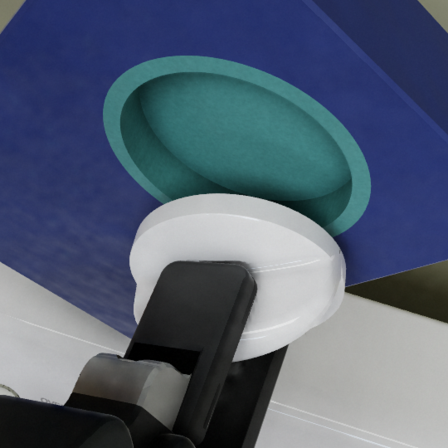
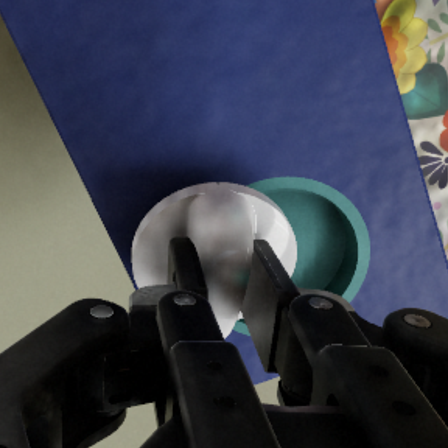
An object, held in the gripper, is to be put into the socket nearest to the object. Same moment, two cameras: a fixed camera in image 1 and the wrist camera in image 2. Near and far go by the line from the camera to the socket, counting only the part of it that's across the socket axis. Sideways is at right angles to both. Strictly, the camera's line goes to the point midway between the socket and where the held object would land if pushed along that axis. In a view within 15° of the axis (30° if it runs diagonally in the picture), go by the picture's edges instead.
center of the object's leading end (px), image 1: (239, 263)
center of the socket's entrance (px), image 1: (233, 164)
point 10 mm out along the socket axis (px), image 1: (218, 200)
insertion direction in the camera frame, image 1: [0.29, -0.81, 0.51]
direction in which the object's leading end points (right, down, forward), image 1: [0.13, -0.79, 0.60]
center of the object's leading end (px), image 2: (211, 252)
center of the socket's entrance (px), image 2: (279, 261)
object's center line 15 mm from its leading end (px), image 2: (219, 282)
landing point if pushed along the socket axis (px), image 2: (206, 241)
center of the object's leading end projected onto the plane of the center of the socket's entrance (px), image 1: (251, 232)

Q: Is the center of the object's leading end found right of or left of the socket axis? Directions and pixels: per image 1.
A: right

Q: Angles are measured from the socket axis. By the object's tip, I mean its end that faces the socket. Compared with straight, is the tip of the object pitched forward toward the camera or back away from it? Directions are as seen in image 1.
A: The tip is pitched back away from the camera.

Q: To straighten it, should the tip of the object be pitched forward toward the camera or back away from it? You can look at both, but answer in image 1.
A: The tip should be pitched forward toward the camera.

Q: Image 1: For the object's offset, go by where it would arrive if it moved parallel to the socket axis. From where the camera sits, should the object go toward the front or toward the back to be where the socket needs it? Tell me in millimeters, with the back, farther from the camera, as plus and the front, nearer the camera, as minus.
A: -24.0 mm

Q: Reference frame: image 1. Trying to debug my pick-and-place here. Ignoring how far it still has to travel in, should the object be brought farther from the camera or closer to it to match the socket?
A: Closer

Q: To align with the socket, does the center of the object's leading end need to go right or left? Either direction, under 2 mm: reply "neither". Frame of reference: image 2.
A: right
